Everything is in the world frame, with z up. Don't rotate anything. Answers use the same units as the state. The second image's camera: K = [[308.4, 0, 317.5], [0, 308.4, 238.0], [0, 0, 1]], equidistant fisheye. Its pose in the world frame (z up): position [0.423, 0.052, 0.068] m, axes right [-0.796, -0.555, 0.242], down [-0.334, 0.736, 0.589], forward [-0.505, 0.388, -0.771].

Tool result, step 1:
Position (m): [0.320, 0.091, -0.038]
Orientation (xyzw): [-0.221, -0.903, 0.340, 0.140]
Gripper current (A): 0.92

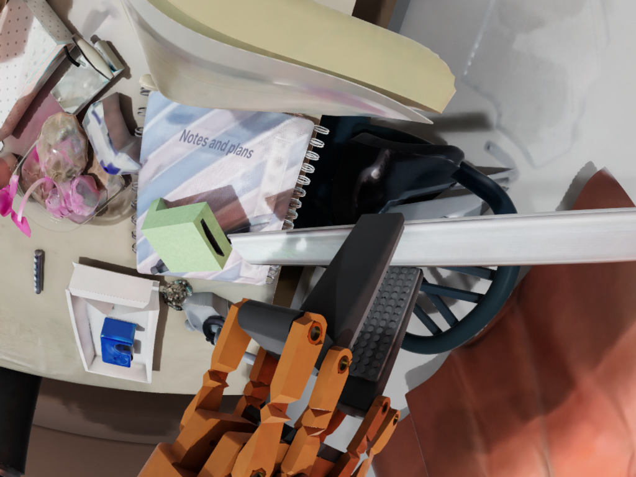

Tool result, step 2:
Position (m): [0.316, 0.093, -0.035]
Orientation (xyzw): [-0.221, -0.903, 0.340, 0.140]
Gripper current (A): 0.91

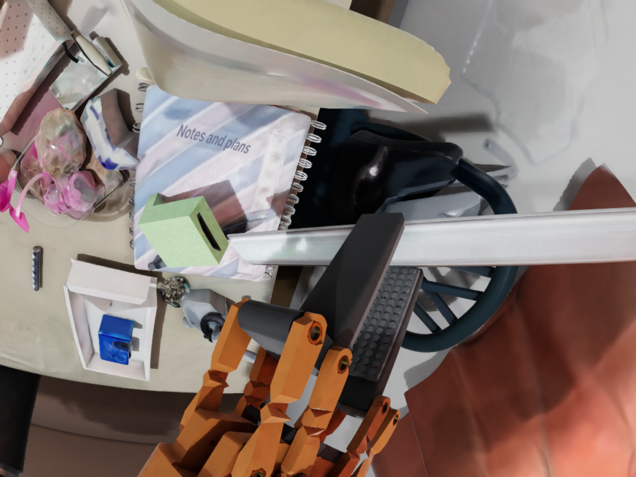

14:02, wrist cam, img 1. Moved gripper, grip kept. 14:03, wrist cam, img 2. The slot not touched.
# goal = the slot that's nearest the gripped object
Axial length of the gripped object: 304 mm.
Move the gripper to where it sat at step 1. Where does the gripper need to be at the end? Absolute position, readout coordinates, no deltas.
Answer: [0.320, 0.091, -0.038]
